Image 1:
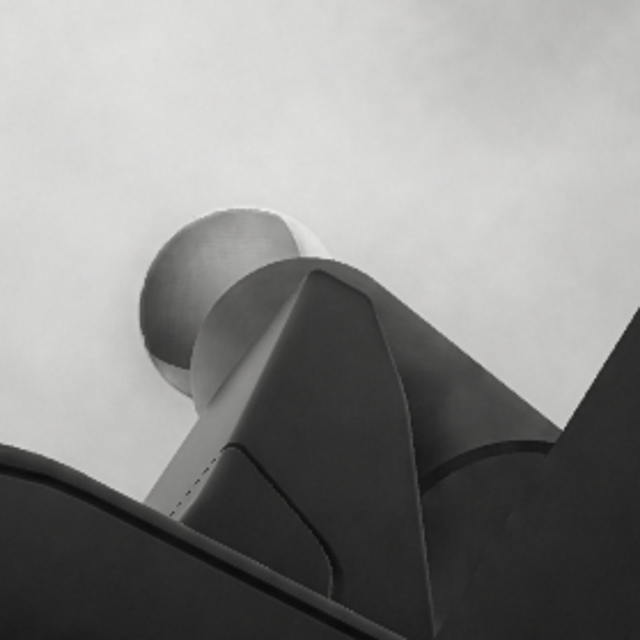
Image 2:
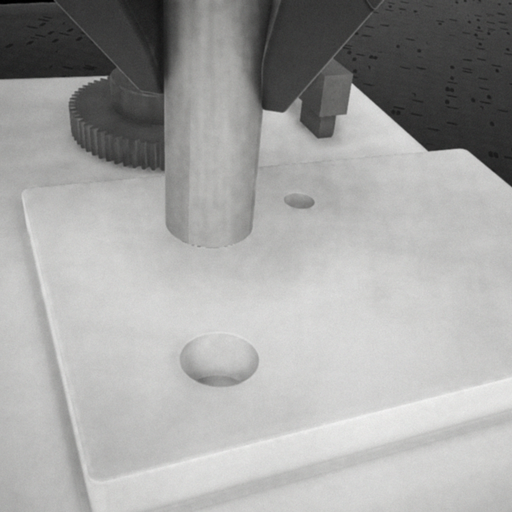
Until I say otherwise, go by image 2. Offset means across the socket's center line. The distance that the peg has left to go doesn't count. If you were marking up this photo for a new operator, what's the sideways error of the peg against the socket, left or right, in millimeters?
Left, 3.2 mm
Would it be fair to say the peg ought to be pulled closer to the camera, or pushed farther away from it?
pulled
